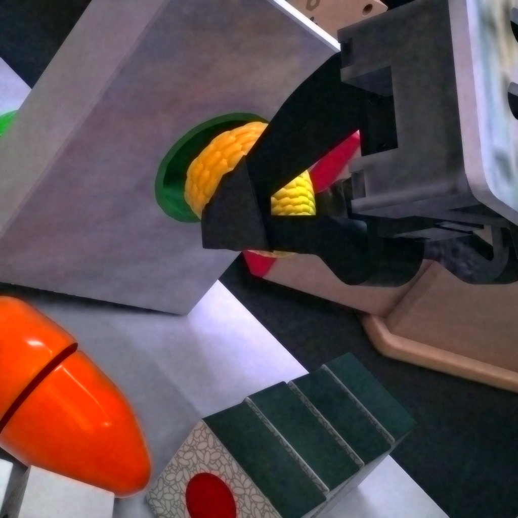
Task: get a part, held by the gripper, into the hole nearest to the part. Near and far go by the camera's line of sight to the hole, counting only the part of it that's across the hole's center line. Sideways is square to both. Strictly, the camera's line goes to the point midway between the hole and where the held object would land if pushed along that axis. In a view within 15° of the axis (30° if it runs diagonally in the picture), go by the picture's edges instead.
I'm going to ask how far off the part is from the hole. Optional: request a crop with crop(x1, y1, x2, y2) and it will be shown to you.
crop(120, 80, 330, 290)
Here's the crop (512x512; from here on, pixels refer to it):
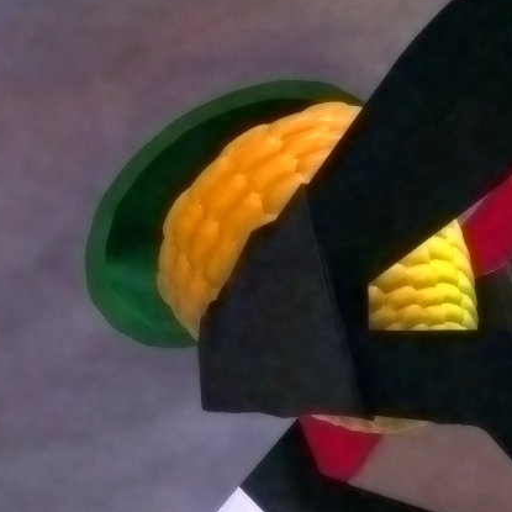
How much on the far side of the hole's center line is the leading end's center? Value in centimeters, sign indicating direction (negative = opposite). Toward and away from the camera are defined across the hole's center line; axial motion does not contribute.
-0.2
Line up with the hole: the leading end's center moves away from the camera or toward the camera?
Away
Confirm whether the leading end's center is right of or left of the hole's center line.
Right
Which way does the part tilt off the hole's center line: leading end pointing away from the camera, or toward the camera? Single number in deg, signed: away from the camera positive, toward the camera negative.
-1
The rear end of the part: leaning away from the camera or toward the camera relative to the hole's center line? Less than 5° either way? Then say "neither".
neither
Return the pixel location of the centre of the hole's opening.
(240,217)
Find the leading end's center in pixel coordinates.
(287,219)
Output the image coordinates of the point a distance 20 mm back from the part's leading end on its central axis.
(362,312)
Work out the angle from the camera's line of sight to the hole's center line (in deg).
50°
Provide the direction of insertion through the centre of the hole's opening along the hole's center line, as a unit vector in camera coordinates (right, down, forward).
[-0.50, -0.67, 0.54]
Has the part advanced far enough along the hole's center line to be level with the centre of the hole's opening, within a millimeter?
No
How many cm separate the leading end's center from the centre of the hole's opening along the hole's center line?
0.7 cm
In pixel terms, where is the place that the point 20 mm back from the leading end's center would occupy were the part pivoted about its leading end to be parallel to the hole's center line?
(360,312)
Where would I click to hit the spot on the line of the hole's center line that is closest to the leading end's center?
(265,249)
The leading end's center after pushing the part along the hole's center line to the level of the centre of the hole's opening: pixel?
(261,187)
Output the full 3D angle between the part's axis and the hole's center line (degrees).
1°
